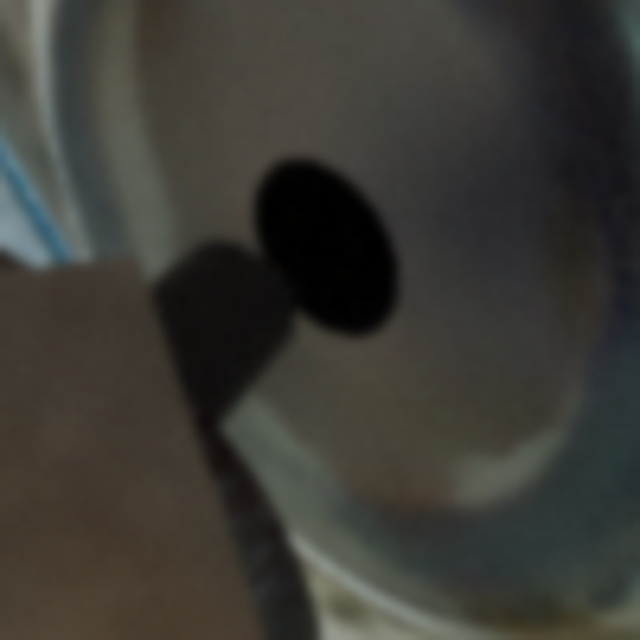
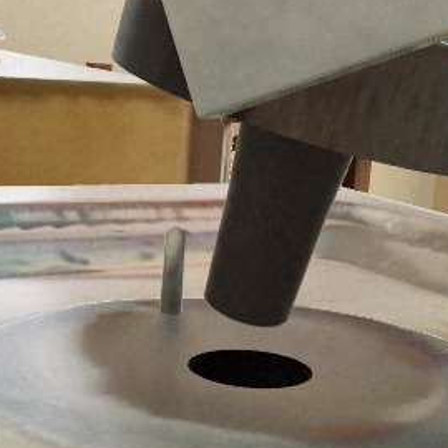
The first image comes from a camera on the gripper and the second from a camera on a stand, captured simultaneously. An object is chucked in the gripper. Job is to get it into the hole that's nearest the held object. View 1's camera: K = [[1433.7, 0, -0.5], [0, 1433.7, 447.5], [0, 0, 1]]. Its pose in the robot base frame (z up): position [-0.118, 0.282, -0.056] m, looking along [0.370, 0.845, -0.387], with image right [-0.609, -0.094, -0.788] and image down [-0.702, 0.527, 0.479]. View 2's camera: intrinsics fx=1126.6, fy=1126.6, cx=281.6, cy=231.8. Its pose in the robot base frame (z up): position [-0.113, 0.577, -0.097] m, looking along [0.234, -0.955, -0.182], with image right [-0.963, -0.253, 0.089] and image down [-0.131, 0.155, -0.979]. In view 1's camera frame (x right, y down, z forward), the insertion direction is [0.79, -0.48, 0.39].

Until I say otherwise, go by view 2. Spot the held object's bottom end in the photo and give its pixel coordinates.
(244, 310)

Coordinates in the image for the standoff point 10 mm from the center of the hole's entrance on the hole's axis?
(255, 311)

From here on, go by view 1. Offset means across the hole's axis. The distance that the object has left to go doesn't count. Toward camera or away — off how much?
2.2 mm away from the camera.

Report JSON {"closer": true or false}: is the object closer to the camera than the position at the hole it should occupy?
{"closer": false}

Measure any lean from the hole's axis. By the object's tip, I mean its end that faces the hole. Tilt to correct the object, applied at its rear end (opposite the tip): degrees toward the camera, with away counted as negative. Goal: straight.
-4°

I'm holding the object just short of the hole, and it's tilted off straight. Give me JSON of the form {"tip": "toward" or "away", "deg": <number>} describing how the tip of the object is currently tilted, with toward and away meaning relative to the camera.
{"tip": "away", "deg": 4}

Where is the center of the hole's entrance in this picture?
(323, 249)

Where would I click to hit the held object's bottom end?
(243, 292)

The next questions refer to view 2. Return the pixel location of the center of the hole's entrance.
(250, 368)

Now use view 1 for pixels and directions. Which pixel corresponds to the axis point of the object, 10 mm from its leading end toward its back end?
(189, 347)

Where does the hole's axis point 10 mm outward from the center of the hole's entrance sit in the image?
(257, 289)

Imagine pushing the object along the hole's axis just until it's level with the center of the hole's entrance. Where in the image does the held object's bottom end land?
(310, 251)

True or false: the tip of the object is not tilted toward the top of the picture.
False

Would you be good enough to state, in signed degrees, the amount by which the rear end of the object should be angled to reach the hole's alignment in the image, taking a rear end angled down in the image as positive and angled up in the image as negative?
-11°

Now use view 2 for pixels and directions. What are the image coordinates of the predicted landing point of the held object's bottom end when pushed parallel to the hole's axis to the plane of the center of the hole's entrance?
(239, 369)

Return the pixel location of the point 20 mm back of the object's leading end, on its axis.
(279, 198)
